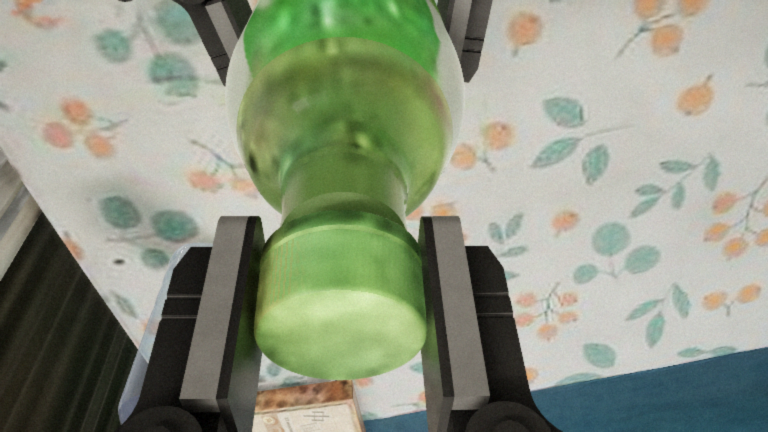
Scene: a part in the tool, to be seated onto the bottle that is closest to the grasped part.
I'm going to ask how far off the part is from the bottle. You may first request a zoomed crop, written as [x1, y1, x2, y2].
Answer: [210, 130, 460, 380]
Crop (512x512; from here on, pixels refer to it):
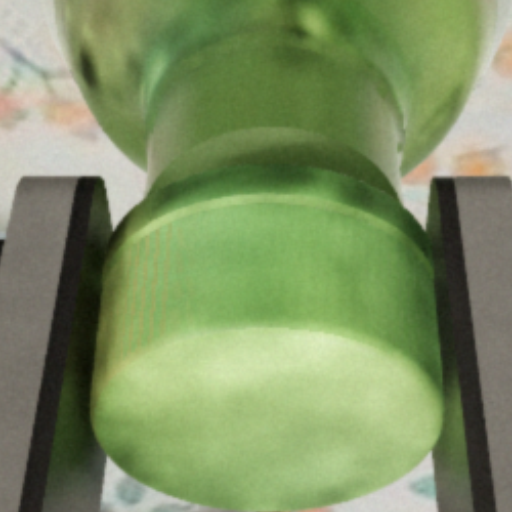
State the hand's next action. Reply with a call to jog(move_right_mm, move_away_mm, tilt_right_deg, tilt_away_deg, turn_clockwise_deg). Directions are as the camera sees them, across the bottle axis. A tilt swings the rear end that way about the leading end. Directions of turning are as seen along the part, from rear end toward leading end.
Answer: jog(0.1, -0.3, -1, -11, 0)
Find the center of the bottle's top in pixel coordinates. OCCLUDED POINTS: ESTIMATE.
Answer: [273, 235]
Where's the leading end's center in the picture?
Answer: [271, 273]
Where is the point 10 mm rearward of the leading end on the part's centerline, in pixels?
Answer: [269, 364]
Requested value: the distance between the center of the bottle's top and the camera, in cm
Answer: 12.5 cm
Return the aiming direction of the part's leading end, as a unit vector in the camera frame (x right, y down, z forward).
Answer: [-0.03, -0.74, 0.67]
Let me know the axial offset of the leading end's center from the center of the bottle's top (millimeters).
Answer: 5
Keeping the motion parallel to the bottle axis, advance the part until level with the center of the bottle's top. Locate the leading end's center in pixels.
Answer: [272, 238]
